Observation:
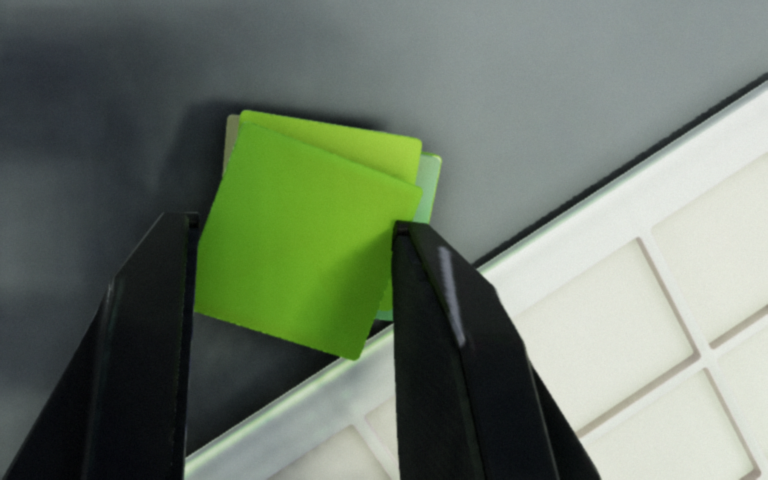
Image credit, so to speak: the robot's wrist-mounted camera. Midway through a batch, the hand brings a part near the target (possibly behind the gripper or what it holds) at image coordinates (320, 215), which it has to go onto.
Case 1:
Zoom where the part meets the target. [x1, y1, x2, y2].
[70, 0, 510, 440]
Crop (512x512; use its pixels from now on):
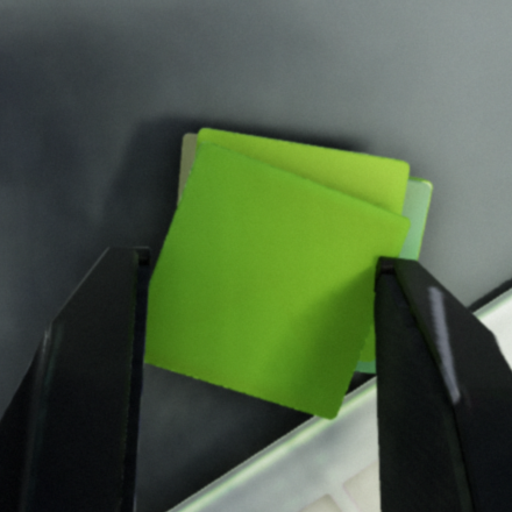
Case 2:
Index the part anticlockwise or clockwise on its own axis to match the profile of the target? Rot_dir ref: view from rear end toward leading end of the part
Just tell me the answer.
Anticlockwise
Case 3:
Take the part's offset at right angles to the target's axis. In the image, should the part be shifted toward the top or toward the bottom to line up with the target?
Toward the top
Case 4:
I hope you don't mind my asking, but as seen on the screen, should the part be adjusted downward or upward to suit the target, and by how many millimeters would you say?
Upward, 3.0 mm
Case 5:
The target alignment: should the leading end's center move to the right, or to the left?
Right
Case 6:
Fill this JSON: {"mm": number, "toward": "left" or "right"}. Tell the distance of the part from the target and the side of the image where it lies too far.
{"mm": 3.2, "toward": "left"}
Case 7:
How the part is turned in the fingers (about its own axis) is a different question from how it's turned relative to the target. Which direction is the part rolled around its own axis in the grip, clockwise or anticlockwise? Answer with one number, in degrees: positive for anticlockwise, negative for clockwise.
-15
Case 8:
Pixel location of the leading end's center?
(268, 282)
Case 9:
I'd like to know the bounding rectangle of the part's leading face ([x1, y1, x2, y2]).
[124, 138, 406, 414]
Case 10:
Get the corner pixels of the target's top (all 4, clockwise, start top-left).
(197, 126), (411, 161), (375, 364), (169, 341)
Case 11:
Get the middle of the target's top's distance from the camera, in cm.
11.5 cm
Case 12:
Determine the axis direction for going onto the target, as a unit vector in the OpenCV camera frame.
[-0.18, -0.21, 0.96]
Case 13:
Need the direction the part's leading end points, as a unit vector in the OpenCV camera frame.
[-0.22, -0.16, 0.96]
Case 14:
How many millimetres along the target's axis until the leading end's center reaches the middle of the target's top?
Can't tell exactly from nearly end-on: probably 0 to 10 mm. A side view would settle it.
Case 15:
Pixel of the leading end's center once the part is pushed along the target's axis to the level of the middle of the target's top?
(266, 275)
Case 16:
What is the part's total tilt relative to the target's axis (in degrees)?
3
